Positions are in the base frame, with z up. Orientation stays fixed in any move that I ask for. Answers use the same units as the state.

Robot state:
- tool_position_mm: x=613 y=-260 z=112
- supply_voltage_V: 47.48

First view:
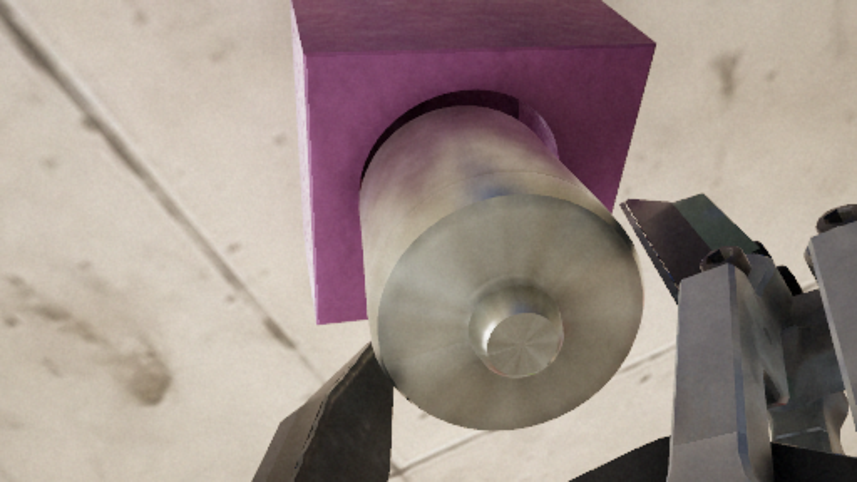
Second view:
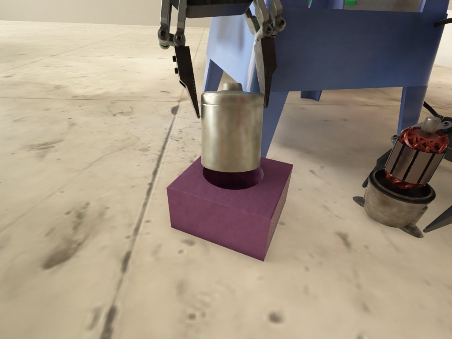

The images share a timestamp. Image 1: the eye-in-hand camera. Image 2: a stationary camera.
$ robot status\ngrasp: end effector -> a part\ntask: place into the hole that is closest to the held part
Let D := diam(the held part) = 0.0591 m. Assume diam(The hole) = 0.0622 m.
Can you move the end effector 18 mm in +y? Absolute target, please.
x=613 y=-242 z=112
